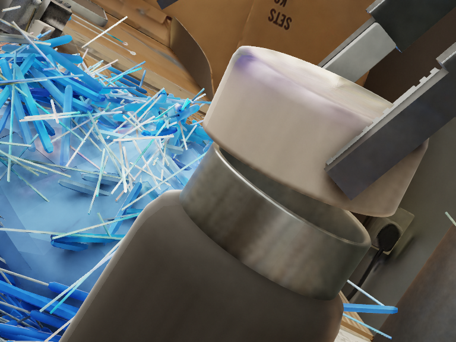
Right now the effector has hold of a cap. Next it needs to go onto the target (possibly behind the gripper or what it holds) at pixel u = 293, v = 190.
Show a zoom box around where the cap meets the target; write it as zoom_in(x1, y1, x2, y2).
zoom_in(130, 0, 410, 280)
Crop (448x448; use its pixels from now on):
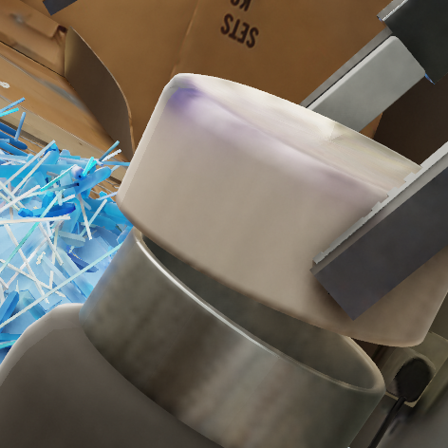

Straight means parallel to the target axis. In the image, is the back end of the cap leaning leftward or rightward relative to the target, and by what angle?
Leftward, 8°

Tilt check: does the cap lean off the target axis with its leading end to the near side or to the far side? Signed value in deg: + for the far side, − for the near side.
+2

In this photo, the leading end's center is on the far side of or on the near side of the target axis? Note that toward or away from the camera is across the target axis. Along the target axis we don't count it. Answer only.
Far side

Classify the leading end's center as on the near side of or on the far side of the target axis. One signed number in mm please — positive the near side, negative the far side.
-11
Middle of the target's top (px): (262, 304)
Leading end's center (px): (270, 264)
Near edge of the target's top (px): (244, 331)
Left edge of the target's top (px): (135, 221)
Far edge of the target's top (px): (277, 280)
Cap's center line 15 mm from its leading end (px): (301, 198)
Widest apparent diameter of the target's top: 304 px
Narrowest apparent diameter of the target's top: 60 px
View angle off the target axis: 79°
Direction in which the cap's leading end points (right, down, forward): [-0.40, 0.88, 0.24]
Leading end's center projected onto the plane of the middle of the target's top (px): (255, 287)
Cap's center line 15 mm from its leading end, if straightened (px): (311, 202)
